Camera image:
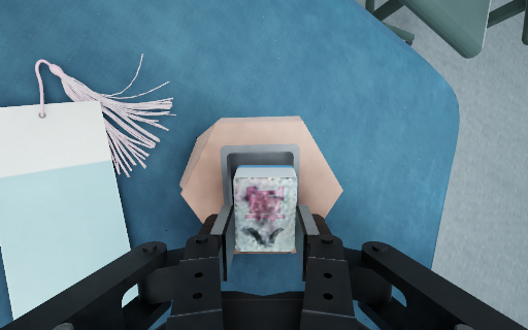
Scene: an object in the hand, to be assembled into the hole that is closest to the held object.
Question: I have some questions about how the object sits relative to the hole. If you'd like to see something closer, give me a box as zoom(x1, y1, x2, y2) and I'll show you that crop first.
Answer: zoom(190, 100, 370, 280)
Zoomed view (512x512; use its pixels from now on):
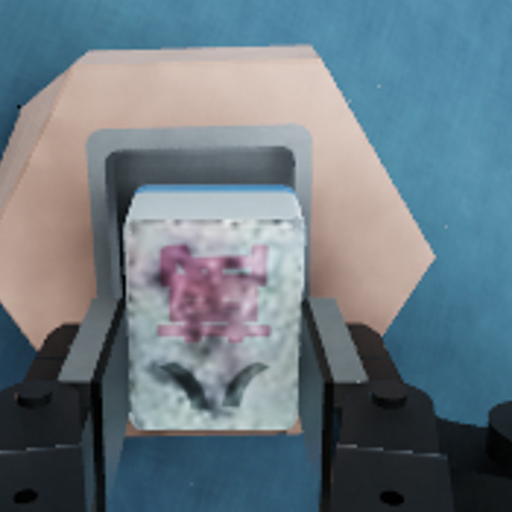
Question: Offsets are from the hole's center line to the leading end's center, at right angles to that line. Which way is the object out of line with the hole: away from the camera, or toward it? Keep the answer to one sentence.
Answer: It is out of line away from the camera.
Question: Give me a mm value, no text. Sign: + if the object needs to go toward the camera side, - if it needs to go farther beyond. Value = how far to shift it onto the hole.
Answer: 4
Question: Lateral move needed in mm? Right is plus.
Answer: -3 mm
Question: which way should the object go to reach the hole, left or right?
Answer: left
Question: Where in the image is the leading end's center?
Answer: [214, 283]
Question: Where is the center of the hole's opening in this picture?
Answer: [202, 262]
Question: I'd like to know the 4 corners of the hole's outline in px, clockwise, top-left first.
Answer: [103, 150], [294, 145], [294, 367], [118, 370]
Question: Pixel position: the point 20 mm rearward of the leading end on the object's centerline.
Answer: [214, 327]
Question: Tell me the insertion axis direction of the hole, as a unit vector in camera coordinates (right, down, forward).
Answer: [0.02, -0.29, 0.96]
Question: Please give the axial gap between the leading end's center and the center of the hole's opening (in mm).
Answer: 0 mm
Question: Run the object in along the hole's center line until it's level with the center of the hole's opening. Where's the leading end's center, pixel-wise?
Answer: [214, 283]
